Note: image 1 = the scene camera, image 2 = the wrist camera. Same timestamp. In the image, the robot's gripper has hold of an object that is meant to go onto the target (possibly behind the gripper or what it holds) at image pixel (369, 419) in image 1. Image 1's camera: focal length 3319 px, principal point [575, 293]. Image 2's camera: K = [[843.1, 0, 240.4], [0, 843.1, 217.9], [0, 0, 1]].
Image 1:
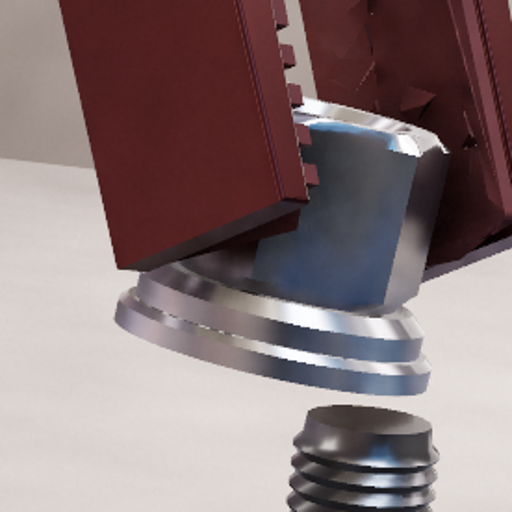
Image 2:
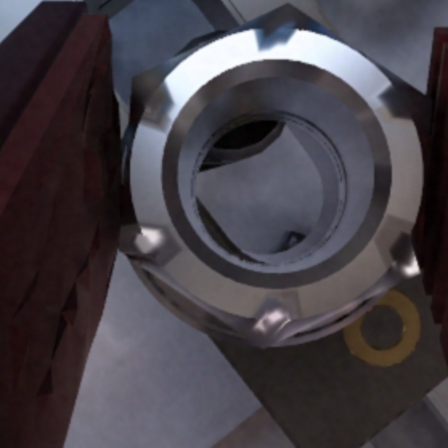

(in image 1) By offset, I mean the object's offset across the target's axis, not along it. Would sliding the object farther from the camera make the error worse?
Yes

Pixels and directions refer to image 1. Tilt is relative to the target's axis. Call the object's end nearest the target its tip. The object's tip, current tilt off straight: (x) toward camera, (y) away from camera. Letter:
x

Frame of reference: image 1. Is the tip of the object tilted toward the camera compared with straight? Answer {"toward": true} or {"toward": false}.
{"toward": true}

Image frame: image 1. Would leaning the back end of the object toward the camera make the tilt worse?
No

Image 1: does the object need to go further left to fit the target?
no

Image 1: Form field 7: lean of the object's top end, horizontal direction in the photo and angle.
Right, 7°

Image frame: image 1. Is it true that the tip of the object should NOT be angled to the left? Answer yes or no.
yes
